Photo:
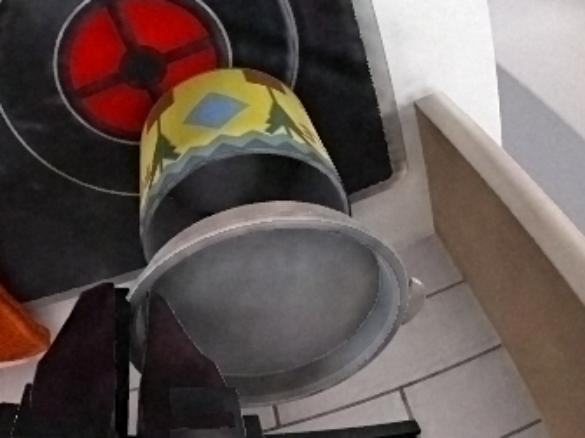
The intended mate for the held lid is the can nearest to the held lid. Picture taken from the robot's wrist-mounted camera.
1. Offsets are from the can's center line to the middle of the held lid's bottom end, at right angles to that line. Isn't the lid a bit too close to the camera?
Yes
